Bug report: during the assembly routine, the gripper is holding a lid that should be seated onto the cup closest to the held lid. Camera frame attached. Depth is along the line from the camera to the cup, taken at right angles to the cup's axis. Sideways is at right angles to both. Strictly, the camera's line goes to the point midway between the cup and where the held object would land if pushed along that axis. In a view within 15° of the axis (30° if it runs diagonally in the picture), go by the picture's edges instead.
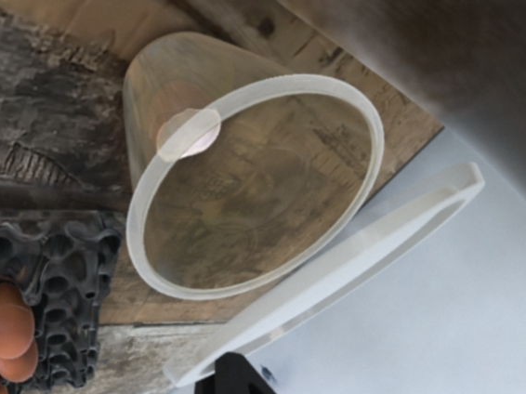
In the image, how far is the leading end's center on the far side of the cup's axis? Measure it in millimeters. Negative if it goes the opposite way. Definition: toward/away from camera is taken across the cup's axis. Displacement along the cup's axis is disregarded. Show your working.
Leading end at (328, 281), cup at (274, 214)
Gap along the axis ≈ 35.1 mm
Pushed straight on, it lands at (273, 206)
Its miss has a component of 6.7 px to the near side
Scale that way ≈ 1.49 px/mm
Offset = 6.7 / 1.49 = 4.5 mm
So: -4.5
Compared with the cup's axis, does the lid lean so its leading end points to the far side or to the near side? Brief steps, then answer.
If it were straight, the lid would be seen about 72° from end-on
It's seen about 84° from end-on
Its tail end leans 84 - 72 = 12° to the far side, so its leading end points to the near side
So: near side
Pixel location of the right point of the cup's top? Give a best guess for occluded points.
(386, 136)
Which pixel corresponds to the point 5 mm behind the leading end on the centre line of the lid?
(337, 294)
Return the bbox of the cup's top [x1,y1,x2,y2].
[129, 80, 385, 301]
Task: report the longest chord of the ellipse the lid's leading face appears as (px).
376 px
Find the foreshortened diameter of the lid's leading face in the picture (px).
51 px
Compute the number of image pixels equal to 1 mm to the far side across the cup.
1.4
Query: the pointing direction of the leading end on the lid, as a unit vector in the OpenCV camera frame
[-0.52, -0.82, 0.22]
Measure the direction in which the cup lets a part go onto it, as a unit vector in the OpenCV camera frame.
[-0.50, -0.76, 0.42]
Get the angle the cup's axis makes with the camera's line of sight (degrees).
57°
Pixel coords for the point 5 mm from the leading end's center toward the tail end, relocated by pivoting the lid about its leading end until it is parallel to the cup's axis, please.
(337, 293)
